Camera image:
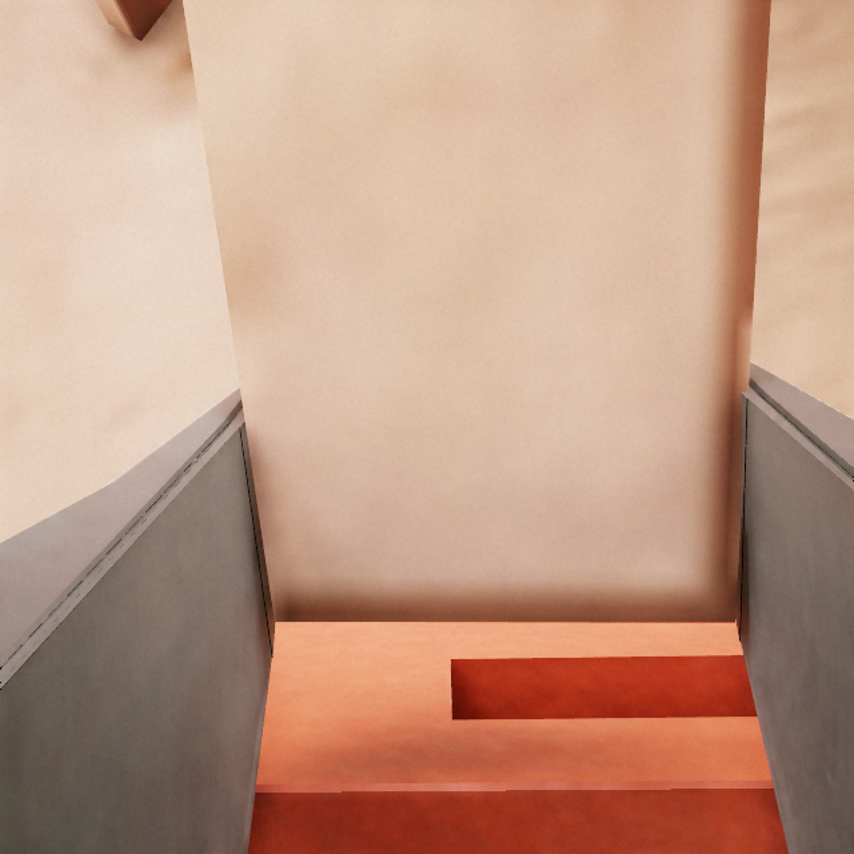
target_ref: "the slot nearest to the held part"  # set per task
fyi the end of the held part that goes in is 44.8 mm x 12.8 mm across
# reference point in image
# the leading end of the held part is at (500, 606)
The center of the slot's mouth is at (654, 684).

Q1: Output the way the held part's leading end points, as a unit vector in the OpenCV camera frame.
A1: [0.05, 0.99, 0.12]

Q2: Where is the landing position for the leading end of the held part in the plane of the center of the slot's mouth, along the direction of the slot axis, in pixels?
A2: (503, 754)

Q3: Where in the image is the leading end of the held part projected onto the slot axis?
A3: (655, 556)

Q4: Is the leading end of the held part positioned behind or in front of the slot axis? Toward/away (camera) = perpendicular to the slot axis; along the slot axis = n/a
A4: In front

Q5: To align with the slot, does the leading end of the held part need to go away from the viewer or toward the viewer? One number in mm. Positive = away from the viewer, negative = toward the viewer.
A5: 19.0

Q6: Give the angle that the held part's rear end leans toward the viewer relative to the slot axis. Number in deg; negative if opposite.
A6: -1

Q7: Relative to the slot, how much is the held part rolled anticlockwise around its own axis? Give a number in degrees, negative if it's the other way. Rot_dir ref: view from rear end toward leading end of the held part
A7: -2

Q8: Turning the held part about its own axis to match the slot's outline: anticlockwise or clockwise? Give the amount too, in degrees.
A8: Anticlockwise, 2°

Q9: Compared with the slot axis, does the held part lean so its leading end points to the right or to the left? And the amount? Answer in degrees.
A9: Right, 1°
